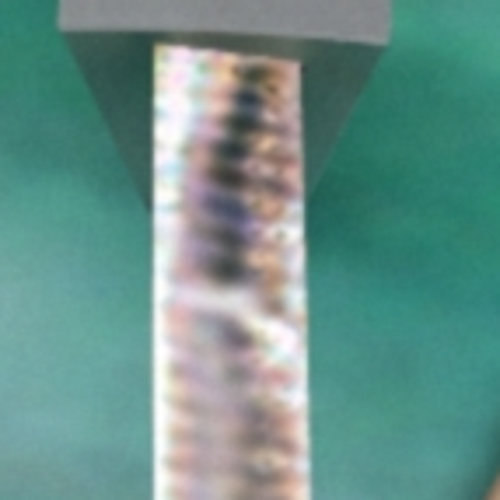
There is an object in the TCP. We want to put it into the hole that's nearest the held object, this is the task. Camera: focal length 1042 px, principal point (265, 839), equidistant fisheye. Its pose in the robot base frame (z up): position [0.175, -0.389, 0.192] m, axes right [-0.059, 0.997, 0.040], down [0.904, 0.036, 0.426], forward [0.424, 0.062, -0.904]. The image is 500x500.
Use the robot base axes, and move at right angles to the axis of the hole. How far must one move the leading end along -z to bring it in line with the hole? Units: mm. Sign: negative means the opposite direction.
+7.5
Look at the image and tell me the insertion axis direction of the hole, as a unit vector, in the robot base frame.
[-1.00, 0.00, 0.00]
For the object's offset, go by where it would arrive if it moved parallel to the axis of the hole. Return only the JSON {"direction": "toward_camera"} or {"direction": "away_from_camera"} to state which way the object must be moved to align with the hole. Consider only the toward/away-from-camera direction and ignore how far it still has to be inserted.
{"direction": "away_from_camera"}
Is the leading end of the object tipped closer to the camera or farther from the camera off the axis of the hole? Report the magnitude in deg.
farther, 6°
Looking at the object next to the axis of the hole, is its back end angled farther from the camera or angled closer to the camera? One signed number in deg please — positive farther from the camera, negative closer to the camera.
-6
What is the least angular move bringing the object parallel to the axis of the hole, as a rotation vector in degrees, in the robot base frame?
[0, 6, -3]
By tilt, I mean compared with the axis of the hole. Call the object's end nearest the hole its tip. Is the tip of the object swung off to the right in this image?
No.
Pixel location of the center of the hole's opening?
(230, 69)
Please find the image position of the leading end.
(225, 54)
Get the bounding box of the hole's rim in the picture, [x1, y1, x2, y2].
[155, 58, 305, 81]
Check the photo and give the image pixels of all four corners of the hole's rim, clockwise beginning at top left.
(155, 58), (305, 65), (300, 81), (158, 74)
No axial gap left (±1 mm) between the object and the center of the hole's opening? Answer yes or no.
yes
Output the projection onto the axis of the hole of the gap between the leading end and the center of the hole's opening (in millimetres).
0.9 mm
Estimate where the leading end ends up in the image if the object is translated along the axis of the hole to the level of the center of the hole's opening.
(226, 45)
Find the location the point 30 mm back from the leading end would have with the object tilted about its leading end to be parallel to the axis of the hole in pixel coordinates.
(205, 383)
